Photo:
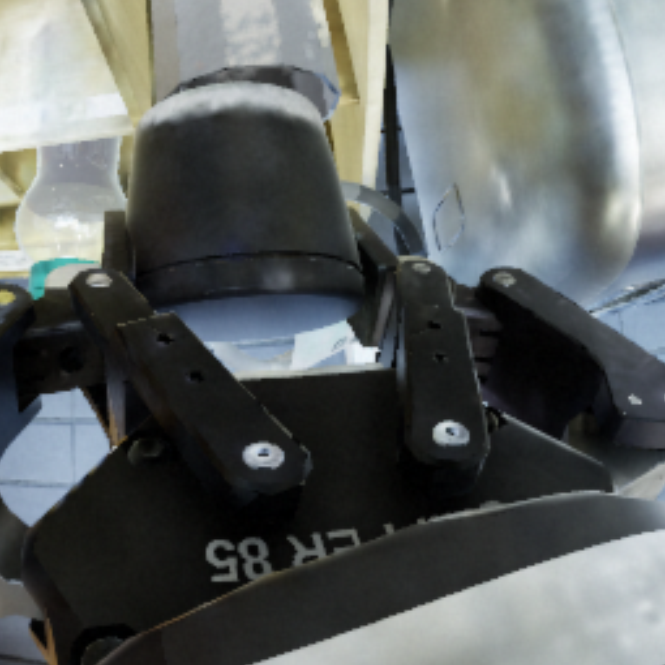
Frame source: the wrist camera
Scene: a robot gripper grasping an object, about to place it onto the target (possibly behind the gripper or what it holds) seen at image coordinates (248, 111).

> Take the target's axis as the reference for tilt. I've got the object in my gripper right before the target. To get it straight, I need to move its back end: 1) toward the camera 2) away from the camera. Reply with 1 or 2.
2

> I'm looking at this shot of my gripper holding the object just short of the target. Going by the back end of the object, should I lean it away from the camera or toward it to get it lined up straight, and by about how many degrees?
Away from the camera, 3°

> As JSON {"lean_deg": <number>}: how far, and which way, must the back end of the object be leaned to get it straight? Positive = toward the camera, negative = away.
{"lean_deg": -3}

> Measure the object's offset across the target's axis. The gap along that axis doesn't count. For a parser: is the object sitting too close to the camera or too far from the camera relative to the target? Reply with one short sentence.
It is too far from the camera.

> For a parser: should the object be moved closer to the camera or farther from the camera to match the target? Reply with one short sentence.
It should be moved closer to the camera.

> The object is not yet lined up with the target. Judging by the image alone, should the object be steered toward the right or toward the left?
Toward the right

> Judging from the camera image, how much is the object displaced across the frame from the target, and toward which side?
6 mm toward the left

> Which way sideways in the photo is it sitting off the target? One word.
left
